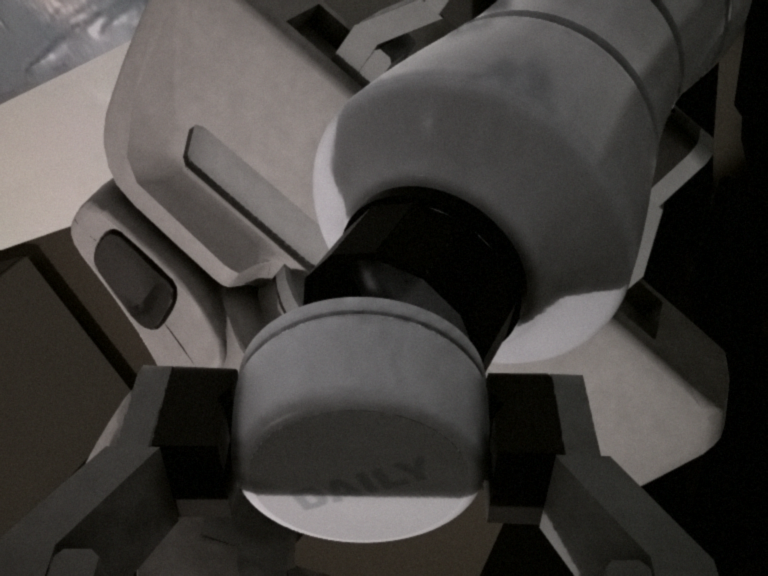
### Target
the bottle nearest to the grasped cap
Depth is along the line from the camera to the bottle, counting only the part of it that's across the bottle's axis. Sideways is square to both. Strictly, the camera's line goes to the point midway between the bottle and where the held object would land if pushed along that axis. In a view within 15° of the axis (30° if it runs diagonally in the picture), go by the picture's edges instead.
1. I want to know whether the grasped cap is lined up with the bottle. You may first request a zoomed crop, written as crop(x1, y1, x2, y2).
crop(120, 146, 550, 576)
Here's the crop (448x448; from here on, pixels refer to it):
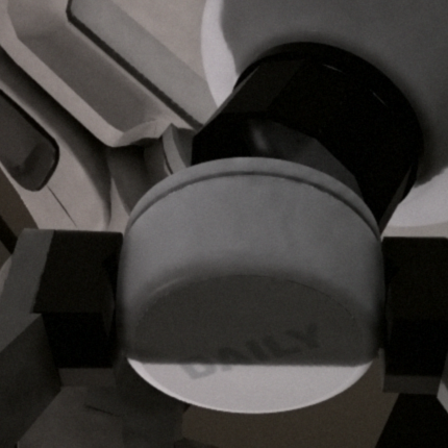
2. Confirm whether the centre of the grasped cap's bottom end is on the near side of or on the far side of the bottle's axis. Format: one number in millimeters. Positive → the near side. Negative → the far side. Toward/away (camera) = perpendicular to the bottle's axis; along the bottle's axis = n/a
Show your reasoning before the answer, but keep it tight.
Leading end at [252, 248], bottle at [280, 197]
Gap along the axis ≈ 10.0 mm
Pushed straight on, it lands at [280, 207]
Its miss has a component of 8.4 px to the far side
Scale that way ≈ 3.88 px/mm
Offset = 8.4 / 3.88 = 2.2 mm
=> -2.2
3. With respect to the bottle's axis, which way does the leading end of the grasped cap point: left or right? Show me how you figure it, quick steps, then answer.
Leading end at [252, 248]
10 mm back along its center line: [250, 299]
If it were straight, that would be at [222, 292]
The difference has a component of 27.0 px right
At about 6.7 px/mm, that's 27.0 / 6.7 = 4.0 mm
Its back end leans asin(4.0 / 10) = 24° that way, so its leading end points left
=> Left
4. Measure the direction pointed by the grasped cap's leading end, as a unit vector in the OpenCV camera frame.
[0.01, -0.68, 0.74]
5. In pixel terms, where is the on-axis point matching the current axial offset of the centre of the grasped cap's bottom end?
[252, 237]
